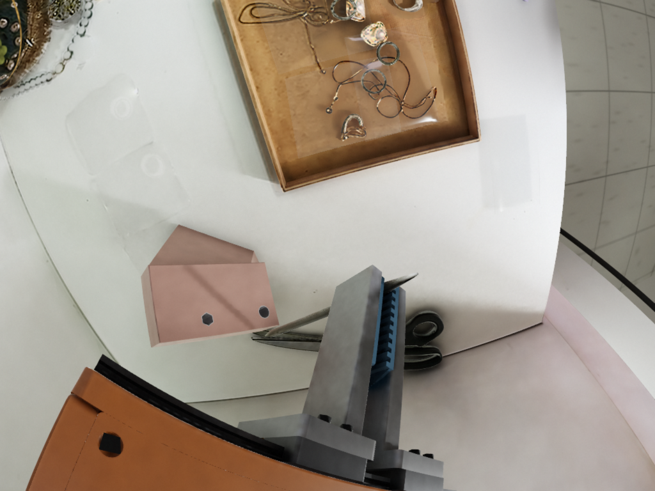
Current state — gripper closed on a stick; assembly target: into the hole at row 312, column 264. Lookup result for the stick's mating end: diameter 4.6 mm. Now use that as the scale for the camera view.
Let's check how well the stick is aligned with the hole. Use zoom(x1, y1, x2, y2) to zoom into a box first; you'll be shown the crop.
zoom(220, 280, 330, 390)
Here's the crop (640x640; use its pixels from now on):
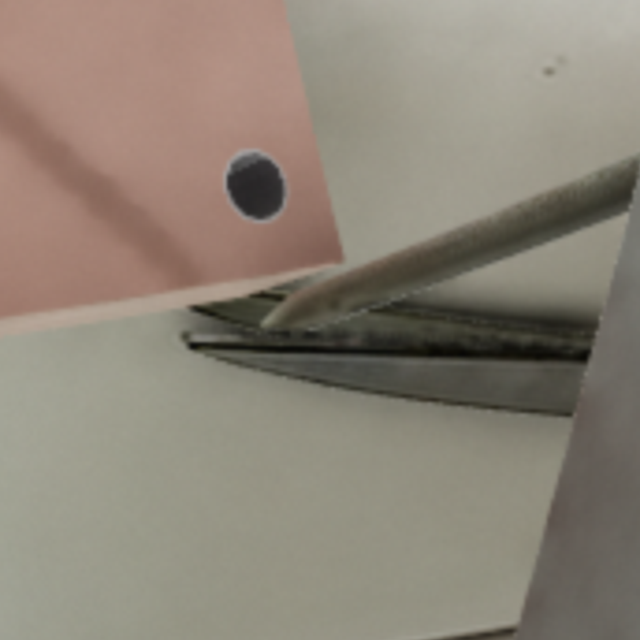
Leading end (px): [264, 325]
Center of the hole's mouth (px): [256, 186]
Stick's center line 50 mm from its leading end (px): [517, 227]
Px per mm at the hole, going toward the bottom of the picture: 8.6
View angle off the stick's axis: 30°
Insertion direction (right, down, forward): [-0.66, 0.37, 0.66]
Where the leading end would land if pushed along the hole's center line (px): [253, 329]
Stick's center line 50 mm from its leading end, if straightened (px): [541, 237]

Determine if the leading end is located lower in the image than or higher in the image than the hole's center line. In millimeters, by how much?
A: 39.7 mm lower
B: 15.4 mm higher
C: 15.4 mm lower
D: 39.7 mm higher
C

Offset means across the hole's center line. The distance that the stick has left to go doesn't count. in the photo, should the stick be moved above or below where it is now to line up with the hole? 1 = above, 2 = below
1

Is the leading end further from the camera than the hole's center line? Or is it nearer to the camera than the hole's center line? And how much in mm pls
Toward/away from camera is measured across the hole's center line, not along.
Nearer, 7.5 mm

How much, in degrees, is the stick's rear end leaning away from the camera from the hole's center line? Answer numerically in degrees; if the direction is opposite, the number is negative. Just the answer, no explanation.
-3
